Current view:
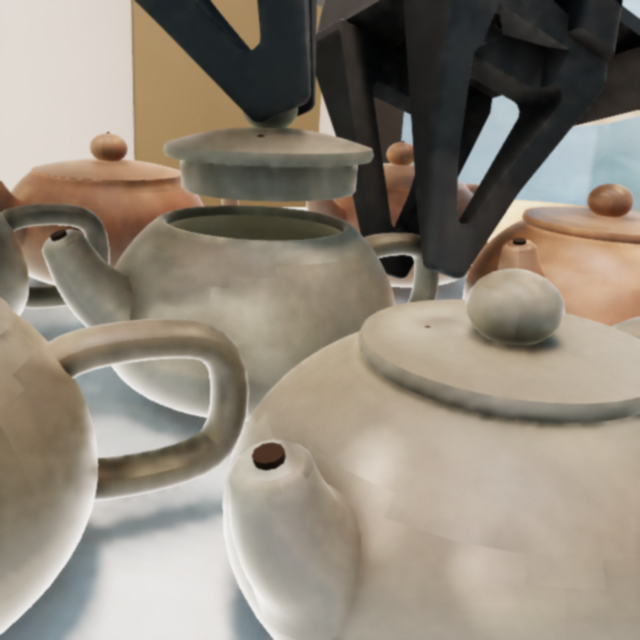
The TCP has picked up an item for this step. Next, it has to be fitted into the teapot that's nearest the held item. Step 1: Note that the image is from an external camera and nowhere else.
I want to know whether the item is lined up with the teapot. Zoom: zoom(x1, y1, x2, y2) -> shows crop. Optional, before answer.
zoom(100, 10, 480, 390)
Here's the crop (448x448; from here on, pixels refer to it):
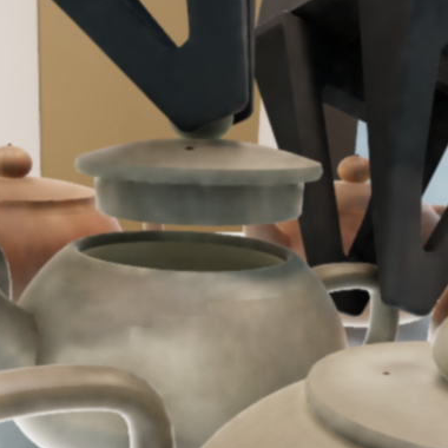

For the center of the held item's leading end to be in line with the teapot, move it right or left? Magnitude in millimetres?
Left, 3.0 mm

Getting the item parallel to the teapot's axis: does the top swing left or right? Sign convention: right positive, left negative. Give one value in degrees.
1

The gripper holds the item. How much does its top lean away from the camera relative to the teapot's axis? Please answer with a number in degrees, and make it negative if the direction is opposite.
1
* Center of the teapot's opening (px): x=184, y=250
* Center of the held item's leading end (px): x=199, y=211
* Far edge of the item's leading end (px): x=199, y=200
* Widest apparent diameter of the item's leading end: 205 px
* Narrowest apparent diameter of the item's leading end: 26 px
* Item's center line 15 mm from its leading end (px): x=200, y=138
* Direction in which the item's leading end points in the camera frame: [-0.03, 0.95, 0.30]
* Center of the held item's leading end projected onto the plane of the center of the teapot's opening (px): x=198, y=253
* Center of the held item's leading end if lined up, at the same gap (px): x=185, y=209
